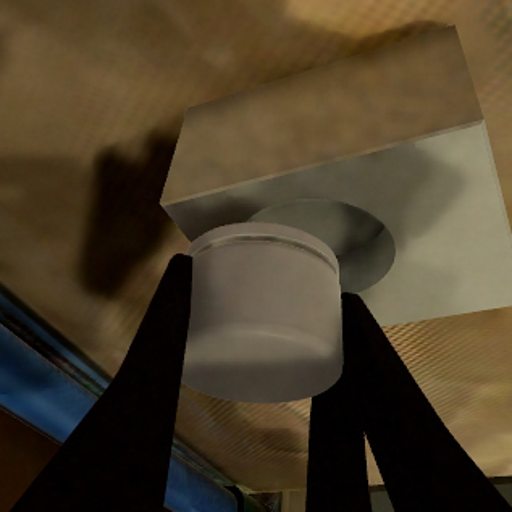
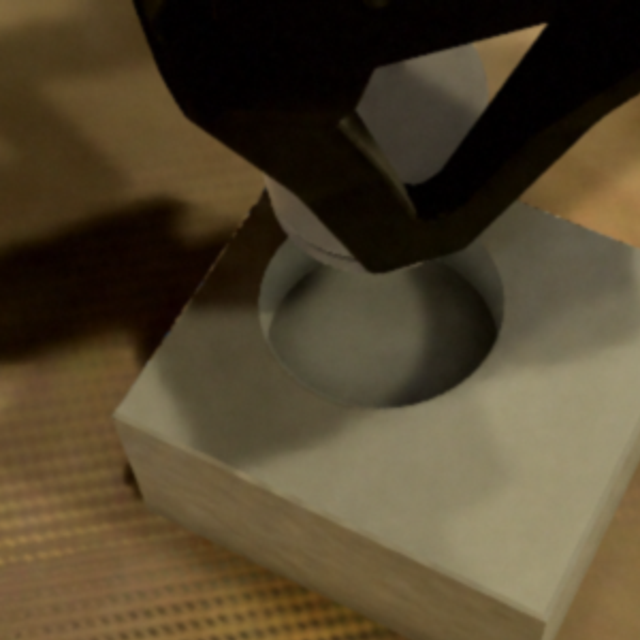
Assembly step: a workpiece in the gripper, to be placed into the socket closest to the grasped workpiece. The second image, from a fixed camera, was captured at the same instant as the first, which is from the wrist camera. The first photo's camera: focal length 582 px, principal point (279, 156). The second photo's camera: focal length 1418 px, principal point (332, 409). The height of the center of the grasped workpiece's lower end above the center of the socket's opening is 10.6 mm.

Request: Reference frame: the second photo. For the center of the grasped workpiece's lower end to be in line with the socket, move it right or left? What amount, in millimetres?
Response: 0 mm

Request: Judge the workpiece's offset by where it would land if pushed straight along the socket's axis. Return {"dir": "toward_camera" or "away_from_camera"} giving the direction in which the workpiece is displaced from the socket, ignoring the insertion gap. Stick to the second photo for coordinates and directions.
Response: {"dir": "away_from_camera"}

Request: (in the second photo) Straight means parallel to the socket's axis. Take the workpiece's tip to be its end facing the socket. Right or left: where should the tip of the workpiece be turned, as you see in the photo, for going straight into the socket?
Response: left

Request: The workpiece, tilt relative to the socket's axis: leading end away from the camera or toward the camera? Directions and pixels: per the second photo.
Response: away

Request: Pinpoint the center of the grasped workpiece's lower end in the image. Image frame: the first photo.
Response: (261, 267)

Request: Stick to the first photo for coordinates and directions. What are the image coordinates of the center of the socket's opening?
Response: (314, 253)

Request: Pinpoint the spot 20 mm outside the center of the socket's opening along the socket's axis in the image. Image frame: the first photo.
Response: (312, 335)

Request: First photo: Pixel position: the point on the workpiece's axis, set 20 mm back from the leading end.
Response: (254, 365)

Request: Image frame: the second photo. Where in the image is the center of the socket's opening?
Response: (381, 300)

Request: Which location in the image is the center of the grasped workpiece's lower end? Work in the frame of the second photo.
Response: (377, 179)

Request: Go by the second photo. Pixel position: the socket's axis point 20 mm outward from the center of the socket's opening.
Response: (379, 218)

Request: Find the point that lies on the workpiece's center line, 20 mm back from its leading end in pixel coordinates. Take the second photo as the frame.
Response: (367, 95)

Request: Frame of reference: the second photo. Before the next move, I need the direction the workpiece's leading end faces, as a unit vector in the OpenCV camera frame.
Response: [0.09, 0.40, 0.91]

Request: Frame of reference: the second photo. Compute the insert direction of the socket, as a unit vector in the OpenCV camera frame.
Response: [0.04, 0.47, 0.88]

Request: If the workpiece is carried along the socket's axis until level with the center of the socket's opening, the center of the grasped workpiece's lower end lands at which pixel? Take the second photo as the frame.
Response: (378, 223)

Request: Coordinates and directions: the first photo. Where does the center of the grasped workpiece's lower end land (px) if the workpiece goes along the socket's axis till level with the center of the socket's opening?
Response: (265, 226)

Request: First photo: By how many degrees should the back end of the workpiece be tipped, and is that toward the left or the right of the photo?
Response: 1.8°, toward the left.

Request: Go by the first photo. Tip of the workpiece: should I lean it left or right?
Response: Right.
